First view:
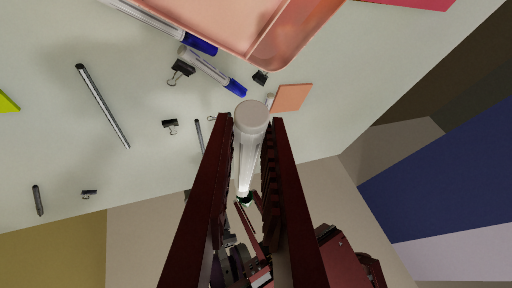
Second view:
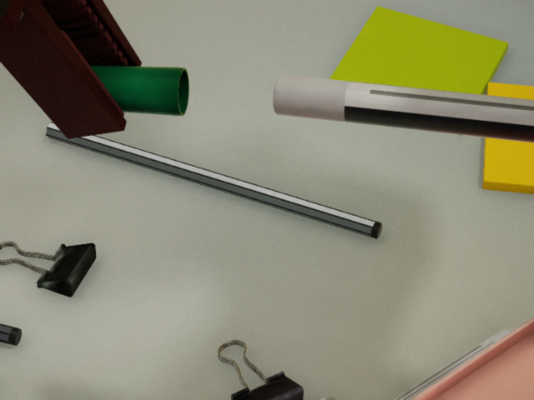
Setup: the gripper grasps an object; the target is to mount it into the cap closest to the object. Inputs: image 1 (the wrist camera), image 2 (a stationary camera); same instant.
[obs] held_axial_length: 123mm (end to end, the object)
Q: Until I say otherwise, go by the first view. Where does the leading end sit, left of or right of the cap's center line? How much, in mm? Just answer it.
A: left, 2.4 mm
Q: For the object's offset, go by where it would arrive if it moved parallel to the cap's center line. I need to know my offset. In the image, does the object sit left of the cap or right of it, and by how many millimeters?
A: Left of it, 2.4 mm
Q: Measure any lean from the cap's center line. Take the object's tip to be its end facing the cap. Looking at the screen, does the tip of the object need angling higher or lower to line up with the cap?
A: Higher
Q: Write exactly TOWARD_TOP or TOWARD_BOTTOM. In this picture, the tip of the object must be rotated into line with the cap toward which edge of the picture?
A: TOWARD_TOP
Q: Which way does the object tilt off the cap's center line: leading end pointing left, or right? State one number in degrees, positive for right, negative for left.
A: -5
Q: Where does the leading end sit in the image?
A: (241, 190)
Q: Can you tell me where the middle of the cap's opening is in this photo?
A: (245, 196)
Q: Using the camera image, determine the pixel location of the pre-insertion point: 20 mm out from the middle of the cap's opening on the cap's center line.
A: (244, 192)
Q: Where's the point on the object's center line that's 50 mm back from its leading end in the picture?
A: (244, 173)
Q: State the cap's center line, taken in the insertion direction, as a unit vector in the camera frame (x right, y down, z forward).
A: [-0.02, 0.41, 0.91]
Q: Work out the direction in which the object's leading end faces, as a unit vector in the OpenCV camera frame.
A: [-0.10, 0.44, 0.89]
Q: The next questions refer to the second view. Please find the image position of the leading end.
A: (277, 94)
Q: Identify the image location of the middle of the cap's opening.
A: (183, 91)
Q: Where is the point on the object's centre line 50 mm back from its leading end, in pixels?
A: (427, 110)
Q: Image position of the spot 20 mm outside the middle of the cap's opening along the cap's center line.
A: (242, 94)
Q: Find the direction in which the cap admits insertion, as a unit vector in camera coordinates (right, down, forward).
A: [-0.98, -0.05, 0.17]
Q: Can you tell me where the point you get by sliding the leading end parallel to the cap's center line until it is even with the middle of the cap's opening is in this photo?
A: (185, 90)
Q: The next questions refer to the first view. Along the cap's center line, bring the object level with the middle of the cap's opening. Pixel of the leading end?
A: (243, 195)
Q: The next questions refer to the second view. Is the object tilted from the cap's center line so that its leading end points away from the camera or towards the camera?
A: away
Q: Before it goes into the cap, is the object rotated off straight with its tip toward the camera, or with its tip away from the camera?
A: It's rotated with its tip away from the camera.
